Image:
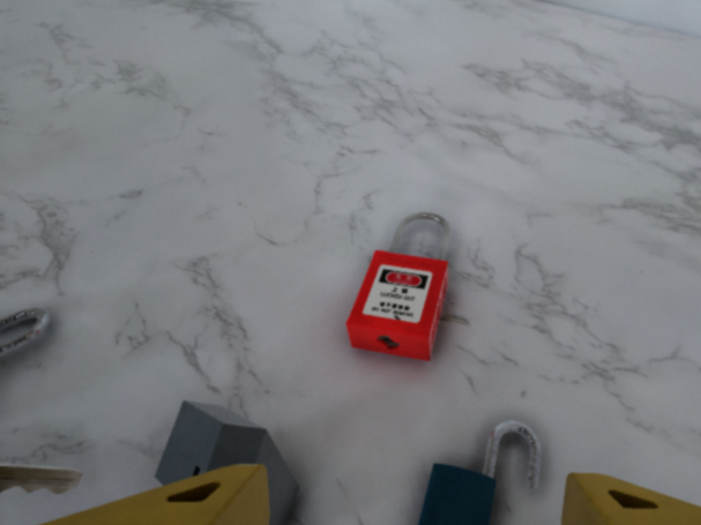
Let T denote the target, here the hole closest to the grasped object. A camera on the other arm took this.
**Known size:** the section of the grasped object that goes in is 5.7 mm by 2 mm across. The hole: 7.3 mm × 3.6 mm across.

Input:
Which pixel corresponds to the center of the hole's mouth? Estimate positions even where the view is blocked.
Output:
[193, 480]

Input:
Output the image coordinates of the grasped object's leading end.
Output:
[79, 480]

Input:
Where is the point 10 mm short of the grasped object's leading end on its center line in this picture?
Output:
[33, 478]

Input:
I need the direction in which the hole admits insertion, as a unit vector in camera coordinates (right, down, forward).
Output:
[0.68, 0.39, 0.62]

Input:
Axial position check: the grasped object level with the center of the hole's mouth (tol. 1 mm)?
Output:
No

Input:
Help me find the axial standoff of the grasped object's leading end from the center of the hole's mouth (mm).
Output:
30.5 mm

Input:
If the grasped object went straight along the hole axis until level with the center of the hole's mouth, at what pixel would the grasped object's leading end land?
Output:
[197, 485]

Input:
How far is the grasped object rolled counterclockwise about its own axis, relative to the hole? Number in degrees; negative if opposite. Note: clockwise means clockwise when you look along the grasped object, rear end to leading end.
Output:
2.0

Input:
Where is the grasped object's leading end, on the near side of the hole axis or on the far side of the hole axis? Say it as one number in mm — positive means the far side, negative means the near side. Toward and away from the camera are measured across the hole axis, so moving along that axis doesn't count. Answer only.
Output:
-3.7

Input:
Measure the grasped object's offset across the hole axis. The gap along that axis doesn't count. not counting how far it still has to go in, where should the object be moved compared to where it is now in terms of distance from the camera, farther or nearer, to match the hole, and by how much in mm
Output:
farther, 3.7 mm
